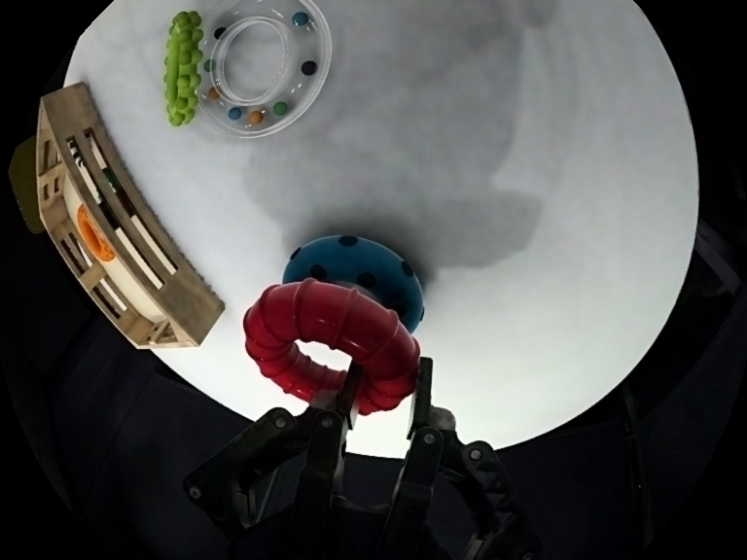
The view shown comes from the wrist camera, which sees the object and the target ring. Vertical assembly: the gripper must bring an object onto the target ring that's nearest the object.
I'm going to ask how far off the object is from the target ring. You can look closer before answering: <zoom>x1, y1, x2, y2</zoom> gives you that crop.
<zoom>220, 200, 500, 480</zoom>
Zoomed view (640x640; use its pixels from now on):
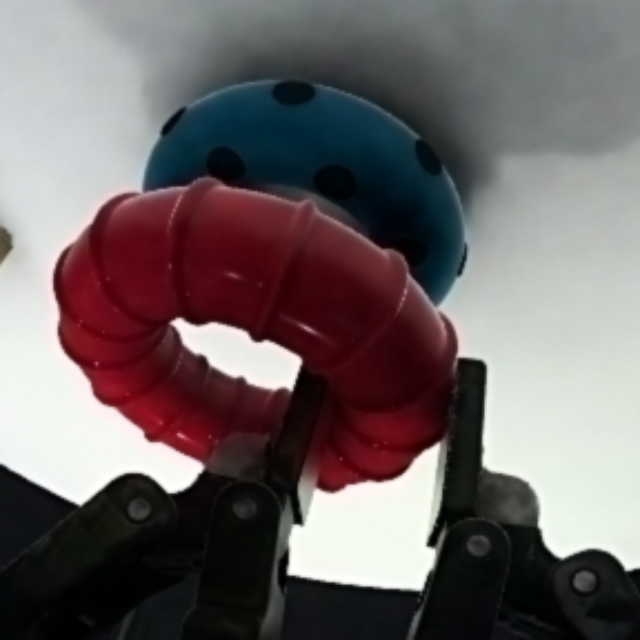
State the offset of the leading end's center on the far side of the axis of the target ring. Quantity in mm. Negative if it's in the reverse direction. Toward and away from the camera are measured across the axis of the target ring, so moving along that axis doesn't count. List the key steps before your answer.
Leading end at x=265, y=316, target ring at x=284, y=268
Gap along the axis ≈ 22.0 mm
Pushed straight on, it lands at x=288, y=251
Its miss has a component of 17.8 px nearer to the camera
Scale that way ≈ 2.3 px/mm
Offset = 17.8 / 2.3 = 7.7 mm
Answer: -7.7
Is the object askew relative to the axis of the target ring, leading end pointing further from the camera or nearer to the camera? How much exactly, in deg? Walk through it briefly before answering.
If it were straight, the object would be seen about 57° from end-on
It's seen about 53° from end-on
Its tail end leans 57 - 53 = 4° nearer to the camera, so its leading end points further from the camera
Answer: 4° further
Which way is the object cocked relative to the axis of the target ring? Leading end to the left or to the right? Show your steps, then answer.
Leading end at x=265, y=316
20 mm back along its center line: x=239, y=381
If it were straight, that would be at x=241, y=385
The difference has a component of 2.4 px to the left
At about 4.48 px/mm, that's 2.4 / 4.48 = 0.5 mm
Its tail end leans asin(0.5 / 20) = 1° that way, so its leading end points to the right
Answer: right
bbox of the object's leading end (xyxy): [117, 183, 429, 407]
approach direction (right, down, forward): [0.19, -0.64, 0.74]
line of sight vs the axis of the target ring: 52°
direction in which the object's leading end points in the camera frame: [0.20, -0.59, 0.78]
